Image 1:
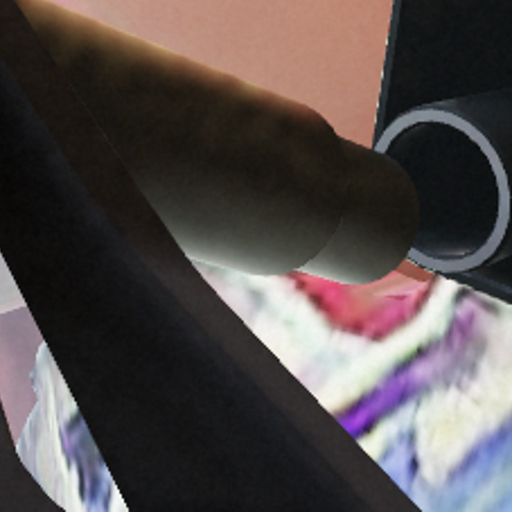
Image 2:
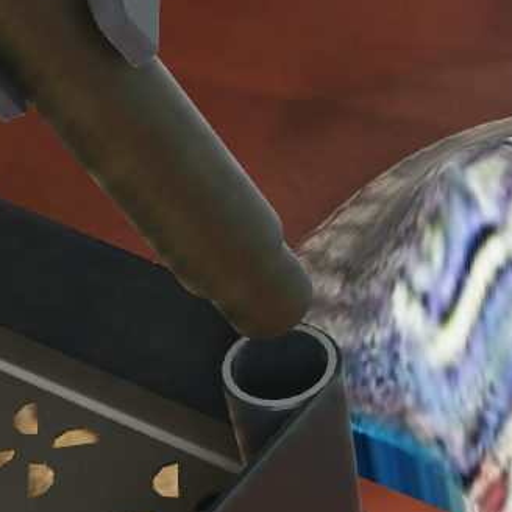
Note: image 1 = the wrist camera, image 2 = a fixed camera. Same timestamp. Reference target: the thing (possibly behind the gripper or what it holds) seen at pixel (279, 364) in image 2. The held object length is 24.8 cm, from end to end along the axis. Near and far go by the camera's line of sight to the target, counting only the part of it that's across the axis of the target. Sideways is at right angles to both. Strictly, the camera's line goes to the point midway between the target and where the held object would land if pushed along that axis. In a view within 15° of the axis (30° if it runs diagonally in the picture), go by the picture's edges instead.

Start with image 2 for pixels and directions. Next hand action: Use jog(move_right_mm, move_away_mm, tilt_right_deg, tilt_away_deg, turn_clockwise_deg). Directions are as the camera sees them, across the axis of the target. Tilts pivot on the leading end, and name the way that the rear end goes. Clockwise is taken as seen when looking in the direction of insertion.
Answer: jog(-0.5, -0.1, 15, 16, 0)
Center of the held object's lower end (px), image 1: (361, 217)
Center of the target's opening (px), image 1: (438, 190)
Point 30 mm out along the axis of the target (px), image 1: (262, 248)
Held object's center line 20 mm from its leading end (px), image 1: (255, 181)
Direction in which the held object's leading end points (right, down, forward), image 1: [0.61, 0.30, 0.73]
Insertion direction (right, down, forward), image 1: [0.70, -0.06, 0.71]
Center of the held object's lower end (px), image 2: (270, 299)
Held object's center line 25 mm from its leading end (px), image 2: (208, 223)
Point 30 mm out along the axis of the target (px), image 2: (250, 218)
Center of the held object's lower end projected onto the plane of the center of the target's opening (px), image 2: (282, 363)
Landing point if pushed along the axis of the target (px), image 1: (435, 193)
